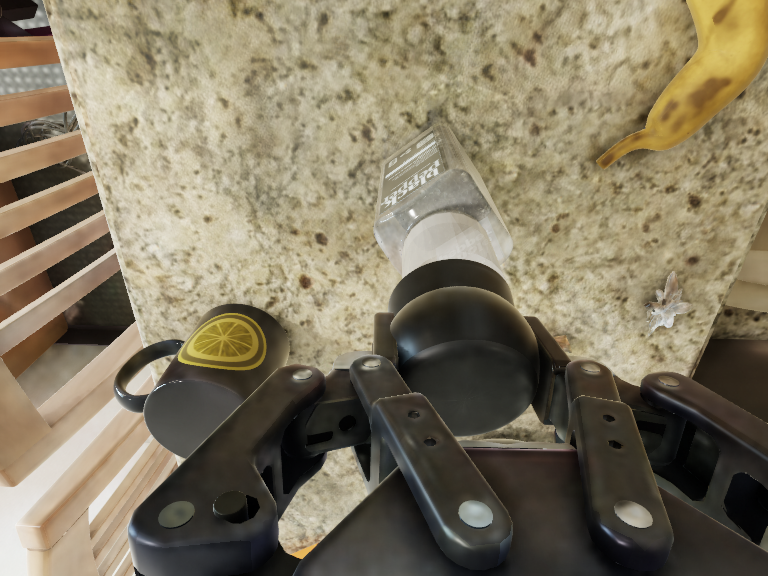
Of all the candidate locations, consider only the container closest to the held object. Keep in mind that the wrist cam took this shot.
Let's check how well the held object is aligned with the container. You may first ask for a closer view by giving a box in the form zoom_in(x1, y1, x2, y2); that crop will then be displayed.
zoom_in(310, 160, 590, 440)
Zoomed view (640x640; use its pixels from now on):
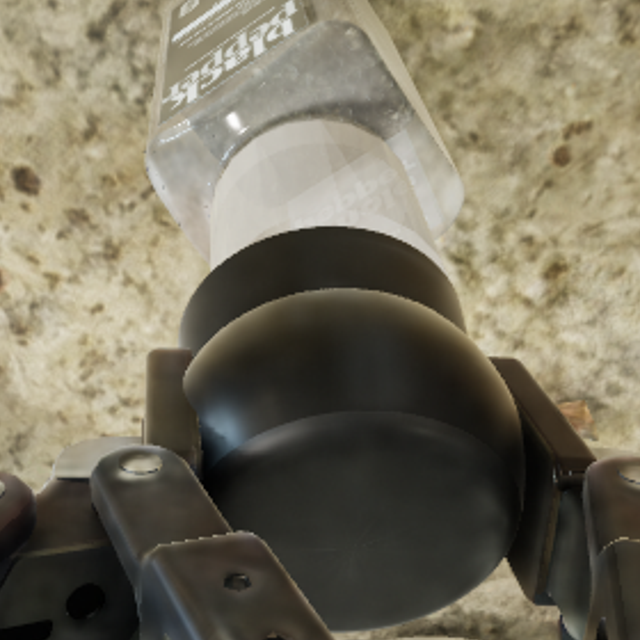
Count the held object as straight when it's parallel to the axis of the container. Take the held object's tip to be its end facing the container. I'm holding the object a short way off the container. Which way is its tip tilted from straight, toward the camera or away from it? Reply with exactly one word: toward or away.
toward
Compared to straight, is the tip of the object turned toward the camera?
Yes
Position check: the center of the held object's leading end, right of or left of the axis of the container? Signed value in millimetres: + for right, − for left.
-2.8
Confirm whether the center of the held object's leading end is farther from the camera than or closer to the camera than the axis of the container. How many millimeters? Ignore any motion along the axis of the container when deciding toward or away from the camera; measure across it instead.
0.1 mm farther
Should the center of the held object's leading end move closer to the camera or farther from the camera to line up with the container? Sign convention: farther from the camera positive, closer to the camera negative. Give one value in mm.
-0.1
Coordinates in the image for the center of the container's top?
(332, 318)
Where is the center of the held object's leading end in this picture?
(319, 340)
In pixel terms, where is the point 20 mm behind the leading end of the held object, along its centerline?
(332, 425)
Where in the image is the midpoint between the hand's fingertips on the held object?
(322, 398)
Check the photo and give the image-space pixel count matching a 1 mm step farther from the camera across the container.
4.9
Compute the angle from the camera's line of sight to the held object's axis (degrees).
42
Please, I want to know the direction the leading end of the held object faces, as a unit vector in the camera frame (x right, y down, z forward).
[0.00, -0.62, 0.78]
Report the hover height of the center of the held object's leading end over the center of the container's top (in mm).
6.1
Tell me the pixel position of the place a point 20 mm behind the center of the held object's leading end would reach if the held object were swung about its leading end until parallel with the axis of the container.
(330, 411)
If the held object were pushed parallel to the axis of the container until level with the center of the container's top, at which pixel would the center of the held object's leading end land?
(316, 321)
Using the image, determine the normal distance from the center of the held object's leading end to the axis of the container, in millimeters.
2.8
